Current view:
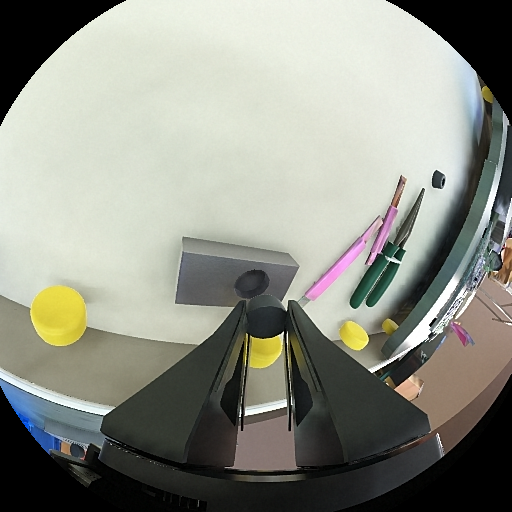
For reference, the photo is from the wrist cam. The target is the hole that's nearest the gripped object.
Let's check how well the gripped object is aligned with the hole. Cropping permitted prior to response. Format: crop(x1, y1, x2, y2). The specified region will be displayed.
crop(210, 220, 320, 330)
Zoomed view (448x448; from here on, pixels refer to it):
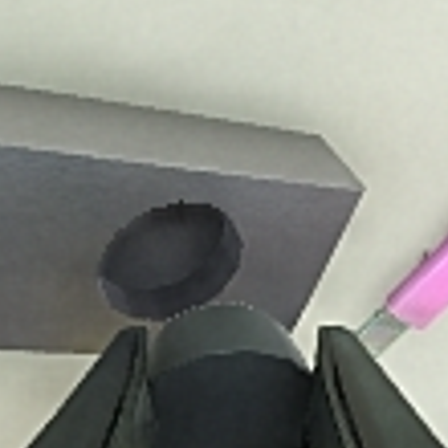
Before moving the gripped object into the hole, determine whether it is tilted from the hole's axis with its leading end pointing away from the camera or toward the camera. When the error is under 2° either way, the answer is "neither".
Away
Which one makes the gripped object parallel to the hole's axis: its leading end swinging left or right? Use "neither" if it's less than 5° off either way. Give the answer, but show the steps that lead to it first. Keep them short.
Leading end at (218, 356)
10 mm back along its center line: (227, 412)
If it were straight, that would be at (247, 414)
The difference has a component of 16.8 px left
At about 8.54 px/mm, that's 16.8 / 8.54 = 2.0 mm
Its tail end leans asin(2.0 / 10) = 12° that way, so its leading end points right
So: Left
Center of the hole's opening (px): (171, 264)
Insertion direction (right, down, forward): [-0.32, -0.51, 0.80]
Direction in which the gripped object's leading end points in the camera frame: [-0.08, -0.45, 0.89]
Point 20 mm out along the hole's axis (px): (220, 362)
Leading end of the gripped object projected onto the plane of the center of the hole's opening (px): (172, 262)
